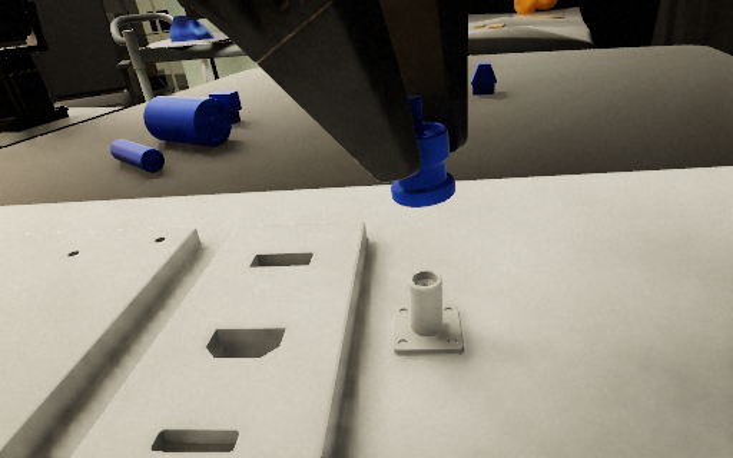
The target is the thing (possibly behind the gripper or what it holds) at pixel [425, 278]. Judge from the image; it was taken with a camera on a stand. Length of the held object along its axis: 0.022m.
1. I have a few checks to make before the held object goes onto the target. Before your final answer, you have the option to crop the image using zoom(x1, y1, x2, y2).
zoom(280, 80, 570, 370)
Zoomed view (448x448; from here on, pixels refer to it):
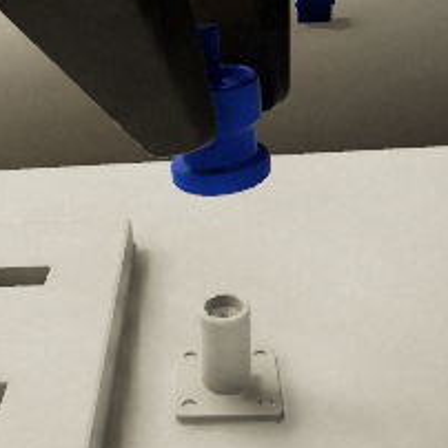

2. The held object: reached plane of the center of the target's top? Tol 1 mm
no
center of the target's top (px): (223, 306)
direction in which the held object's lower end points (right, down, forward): [0.17, 0.88, 0.44]
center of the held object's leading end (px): (221, 176)
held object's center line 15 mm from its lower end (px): (209, 77)
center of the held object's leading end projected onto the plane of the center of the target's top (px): (226, 297)

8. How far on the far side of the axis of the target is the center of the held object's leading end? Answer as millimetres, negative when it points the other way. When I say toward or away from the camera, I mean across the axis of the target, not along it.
2.6

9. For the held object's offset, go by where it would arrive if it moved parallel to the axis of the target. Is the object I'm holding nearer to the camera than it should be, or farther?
It's farther than it should be.
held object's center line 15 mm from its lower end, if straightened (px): (218, 77)

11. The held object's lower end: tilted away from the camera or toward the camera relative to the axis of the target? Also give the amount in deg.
1 deg toward

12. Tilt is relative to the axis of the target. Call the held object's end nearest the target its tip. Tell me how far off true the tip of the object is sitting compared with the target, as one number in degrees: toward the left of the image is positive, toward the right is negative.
-4°

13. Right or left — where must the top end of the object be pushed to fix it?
It must be pushed to the right.
